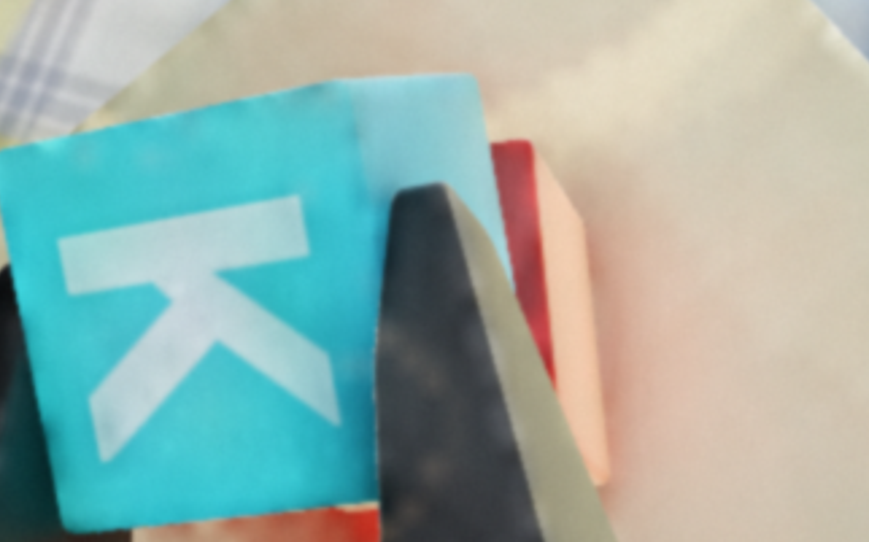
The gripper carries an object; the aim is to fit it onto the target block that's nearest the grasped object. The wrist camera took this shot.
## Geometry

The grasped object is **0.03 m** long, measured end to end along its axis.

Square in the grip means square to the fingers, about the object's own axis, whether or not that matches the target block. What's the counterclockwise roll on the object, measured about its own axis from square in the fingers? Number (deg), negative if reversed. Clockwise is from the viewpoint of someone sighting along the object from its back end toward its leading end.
-0.5
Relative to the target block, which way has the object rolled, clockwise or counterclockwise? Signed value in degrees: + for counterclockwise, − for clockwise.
-0.3
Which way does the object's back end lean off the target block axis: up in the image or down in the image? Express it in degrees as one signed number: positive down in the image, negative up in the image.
+19.8
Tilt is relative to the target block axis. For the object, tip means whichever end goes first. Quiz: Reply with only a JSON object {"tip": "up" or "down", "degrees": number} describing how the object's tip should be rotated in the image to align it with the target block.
{"tip": "down", "degrees": 19.8}
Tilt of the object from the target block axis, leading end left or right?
right
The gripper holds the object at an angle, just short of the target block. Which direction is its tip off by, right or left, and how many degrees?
Right, 5.9 degrees
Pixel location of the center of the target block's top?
(389, 307)
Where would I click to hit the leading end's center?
(350, 269)
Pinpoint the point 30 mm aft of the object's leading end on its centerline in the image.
(196, 319)
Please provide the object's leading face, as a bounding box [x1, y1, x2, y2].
[171, 69, 540, 452]
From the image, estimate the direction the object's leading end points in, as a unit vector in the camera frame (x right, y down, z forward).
[0.38, -0.14, 0.91]
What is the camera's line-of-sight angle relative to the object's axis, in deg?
22.4°
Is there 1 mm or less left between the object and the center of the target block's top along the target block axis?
no
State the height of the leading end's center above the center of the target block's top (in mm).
14 mm
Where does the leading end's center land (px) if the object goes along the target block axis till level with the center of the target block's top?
(392, 304)
